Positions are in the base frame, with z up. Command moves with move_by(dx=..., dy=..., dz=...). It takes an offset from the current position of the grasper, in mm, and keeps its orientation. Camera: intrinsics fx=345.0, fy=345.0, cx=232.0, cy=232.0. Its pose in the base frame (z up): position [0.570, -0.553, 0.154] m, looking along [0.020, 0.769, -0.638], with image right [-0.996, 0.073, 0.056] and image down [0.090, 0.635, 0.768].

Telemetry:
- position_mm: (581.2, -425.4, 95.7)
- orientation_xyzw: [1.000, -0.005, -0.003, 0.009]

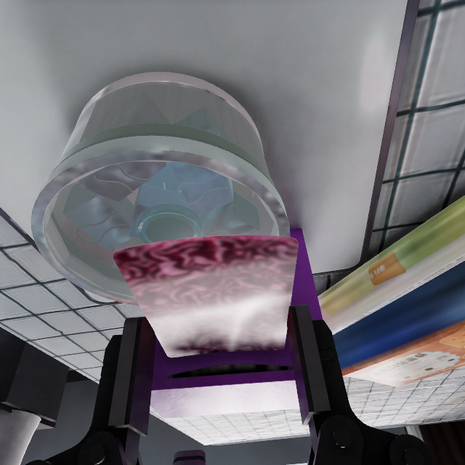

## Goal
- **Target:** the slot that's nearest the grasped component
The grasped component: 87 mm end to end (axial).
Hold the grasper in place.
move_by(dx=0.0, dy=0.0, dz=0.0)
